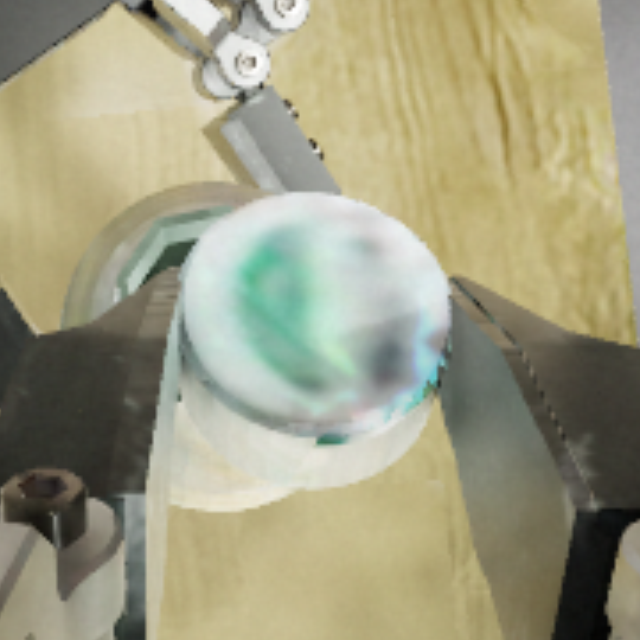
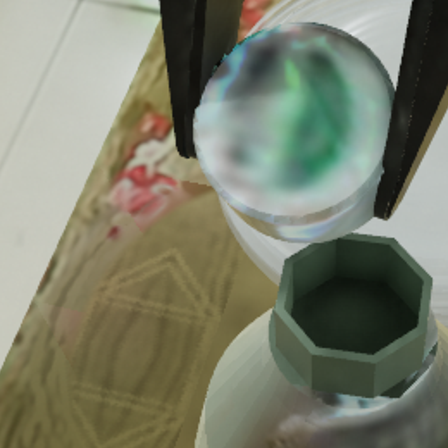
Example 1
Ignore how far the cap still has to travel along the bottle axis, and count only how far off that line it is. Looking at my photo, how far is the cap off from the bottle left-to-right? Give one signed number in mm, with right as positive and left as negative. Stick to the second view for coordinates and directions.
-7.2 mm
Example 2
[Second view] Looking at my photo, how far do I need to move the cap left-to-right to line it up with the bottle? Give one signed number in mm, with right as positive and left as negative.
+7.2 mm
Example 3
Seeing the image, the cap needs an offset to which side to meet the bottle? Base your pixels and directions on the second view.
The right
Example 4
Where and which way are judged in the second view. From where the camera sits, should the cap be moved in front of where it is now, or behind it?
in front
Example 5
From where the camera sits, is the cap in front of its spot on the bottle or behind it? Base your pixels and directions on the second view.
behind
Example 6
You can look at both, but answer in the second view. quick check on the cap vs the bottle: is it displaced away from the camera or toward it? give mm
away from the camera, 14.5 mm
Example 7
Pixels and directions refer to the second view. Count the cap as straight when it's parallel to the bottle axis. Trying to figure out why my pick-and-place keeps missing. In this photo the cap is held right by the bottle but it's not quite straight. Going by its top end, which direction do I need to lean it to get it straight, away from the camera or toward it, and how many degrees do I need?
Away from the camera, 22.2°
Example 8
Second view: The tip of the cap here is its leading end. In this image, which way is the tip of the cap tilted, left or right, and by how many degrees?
Right, 8.6 degrees
